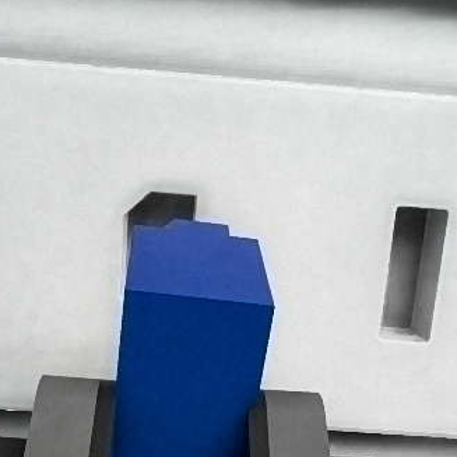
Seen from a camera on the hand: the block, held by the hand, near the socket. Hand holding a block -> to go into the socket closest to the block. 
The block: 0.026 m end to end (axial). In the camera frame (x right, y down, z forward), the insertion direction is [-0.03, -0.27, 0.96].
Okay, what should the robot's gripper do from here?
Swing the block's back end 13° toward the top of the picture, pivoting on its leading end. Shift the block 3.7 mm to the left. Then push it straight in.
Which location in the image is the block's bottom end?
(183, 291)
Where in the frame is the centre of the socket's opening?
(157, 259)
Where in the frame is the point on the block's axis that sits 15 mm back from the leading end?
(184, 351)
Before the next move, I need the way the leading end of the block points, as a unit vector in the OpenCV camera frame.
[-0.03, -0.48, 0.88]
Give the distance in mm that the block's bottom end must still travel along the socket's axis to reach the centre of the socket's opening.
Unclear from nearly end-on: about 25 to 38 mm. A side view would help.
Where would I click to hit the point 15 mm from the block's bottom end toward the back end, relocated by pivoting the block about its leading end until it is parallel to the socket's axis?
(183, 317)
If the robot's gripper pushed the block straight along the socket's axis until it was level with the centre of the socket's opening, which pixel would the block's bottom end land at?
(183, 259)
